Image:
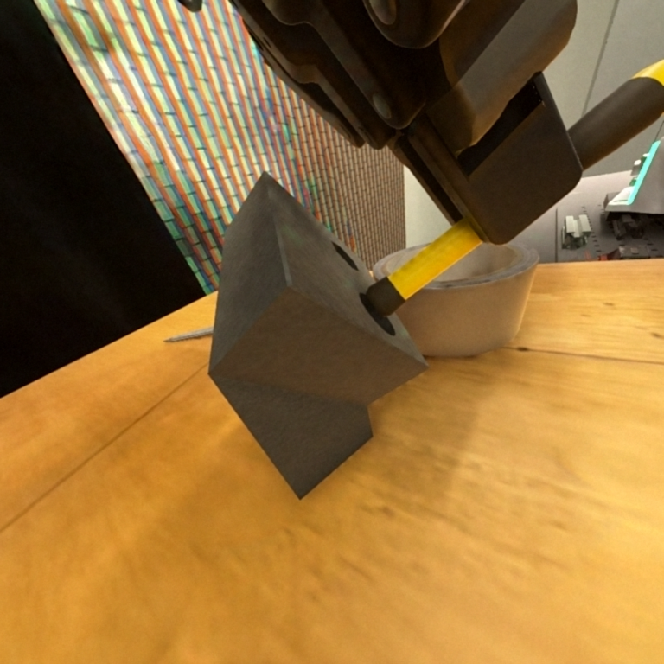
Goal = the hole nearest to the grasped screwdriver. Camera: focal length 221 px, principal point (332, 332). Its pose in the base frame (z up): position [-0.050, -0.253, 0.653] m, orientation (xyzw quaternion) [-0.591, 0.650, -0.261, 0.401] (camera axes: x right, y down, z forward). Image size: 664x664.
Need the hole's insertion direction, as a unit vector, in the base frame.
[0.00, 0.83, -0.56]
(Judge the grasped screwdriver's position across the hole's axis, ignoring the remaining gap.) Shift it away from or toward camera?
Toward
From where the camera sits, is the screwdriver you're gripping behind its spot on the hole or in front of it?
Behind
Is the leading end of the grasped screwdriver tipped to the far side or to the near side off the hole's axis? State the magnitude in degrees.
near side, 4°
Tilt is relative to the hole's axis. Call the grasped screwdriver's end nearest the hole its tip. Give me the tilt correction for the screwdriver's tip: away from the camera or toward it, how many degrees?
Away from the camera, 4°
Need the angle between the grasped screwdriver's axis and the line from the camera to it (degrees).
83°
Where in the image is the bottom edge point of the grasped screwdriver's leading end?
(385, 318)
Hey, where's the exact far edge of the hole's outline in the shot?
(381, 310)
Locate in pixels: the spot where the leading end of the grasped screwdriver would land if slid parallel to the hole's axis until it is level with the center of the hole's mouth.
(373, 305)
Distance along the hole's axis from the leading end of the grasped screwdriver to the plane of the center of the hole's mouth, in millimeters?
1 mm
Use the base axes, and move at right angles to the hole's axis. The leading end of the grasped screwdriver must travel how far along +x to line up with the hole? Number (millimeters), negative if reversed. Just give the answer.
-4
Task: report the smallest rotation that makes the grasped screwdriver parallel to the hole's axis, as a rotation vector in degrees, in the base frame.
[-4, -2, -2]
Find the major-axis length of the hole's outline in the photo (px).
56 px
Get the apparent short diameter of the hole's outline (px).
12 px
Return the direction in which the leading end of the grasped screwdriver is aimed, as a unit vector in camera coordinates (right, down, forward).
[-0.74, 0.58, 0.34]
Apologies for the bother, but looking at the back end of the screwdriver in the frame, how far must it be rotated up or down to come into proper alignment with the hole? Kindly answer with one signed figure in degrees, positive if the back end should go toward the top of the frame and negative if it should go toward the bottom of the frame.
+2°
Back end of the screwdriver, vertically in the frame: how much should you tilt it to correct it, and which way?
2°, up
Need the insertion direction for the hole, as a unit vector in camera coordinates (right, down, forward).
[-0.69, 0.59, 0.41]
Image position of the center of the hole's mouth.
(377, 313)
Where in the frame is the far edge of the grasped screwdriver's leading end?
(376, 303)
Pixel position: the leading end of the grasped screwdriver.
(375, 304)
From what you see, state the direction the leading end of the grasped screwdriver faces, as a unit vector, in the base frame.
[-0.05, 0.87, -0.50]
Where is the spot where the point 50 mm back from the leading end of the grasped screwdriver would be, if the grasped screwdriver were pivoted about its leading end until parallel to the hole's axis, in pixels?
(525, 180)
